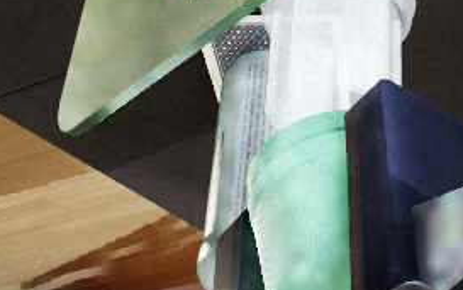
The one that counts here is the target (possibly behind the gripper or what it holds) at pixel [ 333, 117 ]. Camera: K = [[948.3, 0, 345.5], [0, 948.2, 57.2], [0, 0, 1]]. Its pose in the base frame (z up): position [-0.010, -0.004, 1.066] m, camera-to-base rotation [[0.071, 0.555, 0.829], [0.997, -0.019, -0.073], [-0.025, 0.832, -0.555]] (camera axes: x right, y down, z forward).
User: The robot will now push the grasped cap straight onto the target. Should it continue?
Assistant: Not yet. Swing the grasped cap's rear end 13° to the left and 13° further from the camera, pivoting on its leading end. Then slide it straight on.
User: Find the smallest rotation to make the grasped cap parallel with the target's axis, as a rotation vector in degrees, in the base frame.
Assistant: [15, 12, 0]
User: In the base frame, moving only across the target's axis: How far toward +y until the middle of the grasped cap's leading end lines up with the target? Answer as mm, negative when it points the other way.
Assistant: 0.1
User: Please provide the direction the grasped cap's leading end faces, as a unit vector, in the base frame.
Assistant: [0.20, -0.25, -0.95]
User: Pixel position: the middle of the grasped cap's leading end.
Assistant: (331, 168)
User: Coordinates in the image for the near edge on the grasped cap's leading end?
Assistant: (328, 109)
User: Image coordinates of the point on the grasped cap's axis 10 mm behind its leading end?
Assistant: (346, 222)
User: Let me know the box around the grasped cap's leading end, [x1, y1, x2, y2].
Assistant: [246, 108, 413, 221]
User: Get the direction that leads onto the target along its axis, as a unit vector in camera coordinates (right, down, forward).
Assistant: [0.02, -0.83, 0.55]
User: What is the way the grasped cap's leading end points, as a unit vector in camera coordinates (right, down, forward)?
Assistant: [-0.21, -0.67, 0.71]
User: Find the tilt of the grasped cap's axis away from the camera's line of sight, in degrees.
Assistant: 51
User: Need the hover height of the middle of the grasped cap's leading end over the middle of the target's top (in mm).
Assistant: 8.3
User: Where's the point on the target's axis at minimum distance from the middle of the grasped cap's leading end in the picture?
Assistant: (331, 167)
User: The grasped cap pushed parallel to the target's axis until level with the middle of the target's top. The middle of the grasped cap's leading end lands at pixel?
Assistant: (333, 119)
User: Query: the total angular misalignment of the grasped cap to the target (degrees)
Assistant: 19
